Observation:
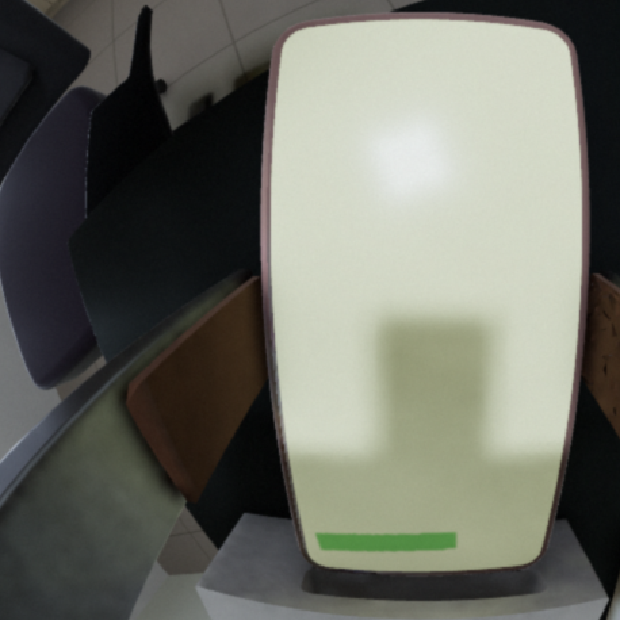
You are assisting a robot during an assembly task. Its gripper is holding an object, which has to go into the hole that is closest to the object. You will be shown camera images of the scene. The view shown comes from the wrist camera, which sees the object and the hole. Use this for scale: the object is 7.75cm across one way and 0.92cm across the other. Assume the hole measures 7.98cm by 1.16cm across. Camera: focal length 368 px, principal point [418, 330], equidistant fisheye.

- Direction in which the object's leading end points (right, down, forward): [0.00, 0.98, 0.19]
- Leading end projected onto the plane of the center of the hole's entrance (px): [422, 579]
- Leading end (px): [422, 569]
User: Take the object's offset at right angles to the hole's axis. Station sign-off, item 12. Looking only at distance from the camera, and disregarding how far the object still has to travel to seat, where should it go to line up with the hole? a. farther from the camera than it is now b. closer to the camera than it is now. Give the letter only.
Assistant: b
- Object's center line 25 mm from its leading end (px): [423, 512]
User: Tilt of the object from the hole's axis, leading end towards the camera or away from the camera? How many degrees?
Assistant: 2° away
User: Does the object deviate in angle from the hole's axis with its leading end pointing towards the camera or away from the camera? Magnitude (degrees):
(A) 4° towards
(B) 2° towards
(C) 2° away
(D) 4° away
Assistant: C
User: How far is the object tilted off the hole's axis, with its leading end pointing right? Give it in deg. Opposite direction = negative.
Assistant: 0
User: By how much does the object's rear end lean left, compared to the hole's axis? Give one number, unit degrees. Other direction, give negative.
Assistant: 0
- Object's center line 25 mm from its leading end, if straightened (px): [424, 511]
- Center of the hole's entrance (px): [424, 588]
